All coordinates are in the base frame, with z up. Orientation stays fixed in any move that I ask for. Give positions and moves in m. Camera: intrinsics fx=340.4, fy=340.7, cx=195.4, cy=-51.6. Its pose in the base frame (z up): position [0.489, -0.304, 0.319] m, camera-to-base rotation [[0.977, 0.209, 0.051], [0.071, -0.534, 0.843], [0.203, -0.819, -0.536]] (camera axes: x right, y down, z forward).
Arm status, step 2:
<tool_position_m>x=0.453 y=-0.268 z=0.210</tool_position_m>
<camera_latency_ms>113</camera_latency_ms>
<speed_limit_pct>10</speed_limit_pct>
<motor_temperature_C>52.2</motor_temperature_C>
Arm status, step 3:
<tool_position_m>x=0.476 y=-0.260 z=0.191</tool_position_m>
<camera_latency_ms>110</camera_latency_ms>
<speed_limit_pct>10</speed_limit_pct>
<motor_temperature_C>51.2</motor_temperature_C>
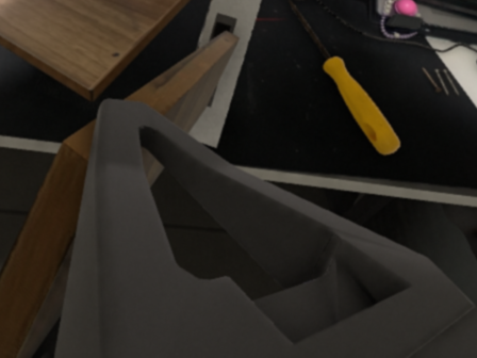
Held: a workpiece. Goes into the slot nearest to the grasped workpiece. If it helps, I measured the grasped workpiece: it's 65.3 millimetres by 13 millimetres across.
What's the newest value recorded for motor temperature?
51.2 C
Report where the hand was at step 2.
x=0.453 y=-0.268 z=0.210
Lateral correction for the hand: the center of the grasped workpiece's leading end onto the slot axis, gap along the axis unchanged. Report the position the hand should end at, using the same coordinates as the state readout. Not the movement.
x=0.474 y=-0.259 z=0.192
